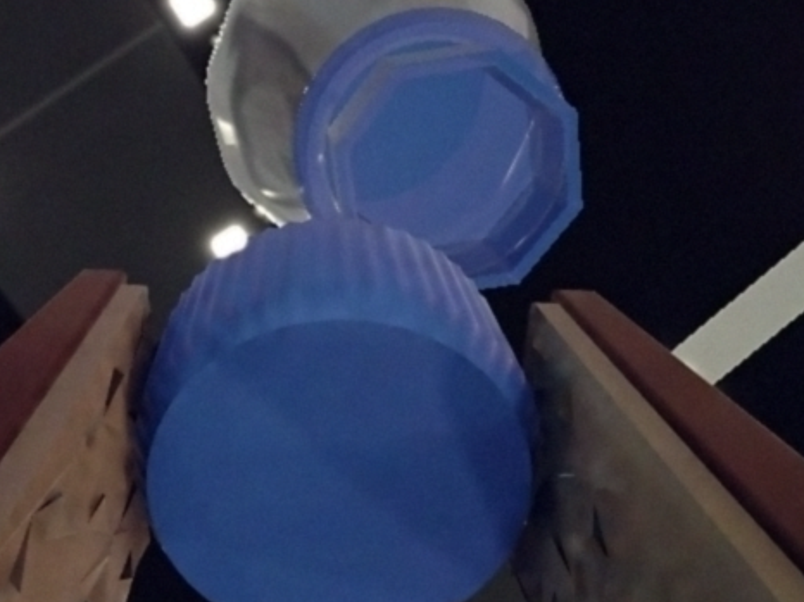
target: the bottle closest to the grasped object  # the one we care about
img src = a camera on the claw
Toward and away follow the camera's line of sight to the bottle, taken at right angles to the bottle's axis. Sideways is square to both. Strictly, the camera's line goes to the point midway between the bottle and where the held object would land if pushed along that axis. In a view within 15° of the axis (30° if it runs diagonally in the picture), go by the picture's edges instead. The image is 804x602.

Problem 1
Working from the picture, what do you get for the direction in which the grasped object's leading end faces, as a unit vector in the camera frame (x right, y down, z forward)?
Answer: [0.01, -0.35, 0.94]
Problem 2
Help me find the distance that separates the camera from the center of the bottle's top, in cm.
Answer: 8.2 cm
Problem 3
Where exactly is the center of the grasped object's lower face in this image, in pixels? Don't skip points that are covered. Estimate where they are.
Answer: [330, 380]
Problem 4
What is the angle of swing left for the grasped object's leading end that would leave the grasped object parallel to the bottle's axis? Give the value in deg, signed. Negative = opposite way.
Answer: 3
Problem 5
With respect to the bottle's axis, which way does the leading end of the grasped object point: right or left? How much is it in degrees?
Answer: 3° right
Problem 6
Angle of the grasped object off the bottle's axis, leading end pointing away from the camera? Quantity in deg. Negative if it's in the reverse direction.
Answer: -3
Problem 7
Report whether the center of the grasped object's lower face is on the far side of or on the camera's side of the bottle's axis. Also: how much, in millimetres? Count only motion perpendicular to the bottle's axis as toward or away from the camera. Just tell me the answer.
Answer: 9.0 mm to the far side
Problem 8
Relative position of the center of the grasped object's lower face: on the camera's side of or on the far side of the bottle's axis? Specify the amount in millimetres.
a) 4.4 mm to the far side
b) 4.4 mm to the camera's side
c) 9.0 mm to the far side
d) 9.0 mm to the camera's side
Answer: c
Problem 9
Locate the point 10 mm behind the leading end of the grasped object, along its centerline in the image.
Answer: [335, 444]
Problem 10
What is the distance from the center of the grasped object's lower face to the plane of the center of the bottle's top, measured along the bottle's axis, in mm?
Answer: 11.9
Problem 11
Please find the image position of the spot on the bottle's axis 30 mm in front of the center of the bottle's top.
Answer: [558, 275]
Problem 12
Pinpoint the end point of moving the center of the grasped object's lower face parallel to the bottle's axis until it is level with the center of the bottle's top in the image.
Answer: [324, 329]
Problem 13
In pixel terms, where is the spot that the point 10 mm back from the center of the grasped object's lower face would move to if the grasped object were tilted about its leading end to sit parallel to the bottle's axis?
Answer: [337, 436]
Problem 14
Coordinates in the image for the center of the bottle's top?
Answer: [459, 178]
